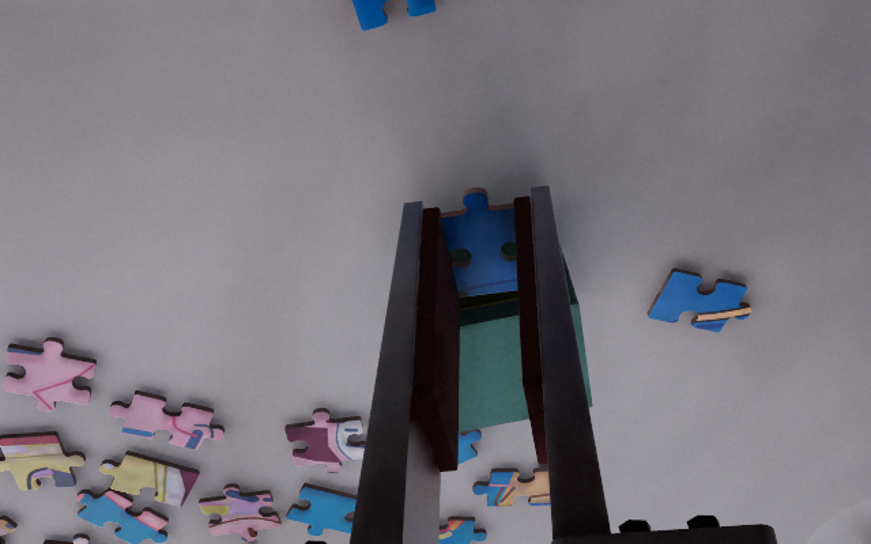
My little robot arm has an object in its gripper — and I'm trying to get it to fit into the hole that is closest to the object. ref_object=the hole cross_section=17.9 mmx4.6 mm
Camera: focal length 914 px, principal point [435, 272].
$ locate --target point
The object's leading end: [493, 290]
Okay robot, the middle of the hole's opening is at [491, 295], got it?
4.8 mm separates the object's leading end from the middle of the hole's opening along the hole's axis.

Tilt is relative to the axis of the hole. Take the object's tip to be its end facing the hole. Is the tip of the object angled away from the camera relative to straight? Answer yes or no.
yes
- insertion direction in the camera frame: [0.19, 0.78, 0.60]
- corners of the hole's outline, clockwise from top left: [447, 297], [533, 279], [536, 293], [448, 311]
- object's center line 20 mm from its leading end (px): [478, 211]
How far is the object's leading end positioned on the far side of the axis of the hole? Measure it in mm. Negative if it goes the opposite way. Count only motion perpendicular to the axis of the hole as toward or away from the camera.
-4.6
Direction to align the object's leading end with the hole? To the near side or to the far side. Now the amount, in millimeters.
far side, 4.6 mm
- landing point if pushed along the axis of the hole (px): [497, 309]
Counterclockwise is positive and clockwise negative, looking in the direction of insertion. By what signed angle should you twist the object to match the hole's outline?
+6°
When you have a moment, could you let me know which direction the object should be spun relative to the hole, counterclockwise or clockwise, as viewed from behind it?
Counterclockwise
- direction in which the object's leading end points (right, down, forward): [0.18, 0.73, 0.66]
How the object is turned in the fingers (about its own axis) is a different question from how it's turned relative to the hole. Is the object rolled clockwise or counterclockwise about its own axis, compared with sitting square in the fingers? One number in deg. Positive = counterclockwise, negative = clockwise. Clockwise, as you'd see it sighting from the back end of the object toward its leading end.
2
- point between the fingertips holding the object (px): [485, 246]
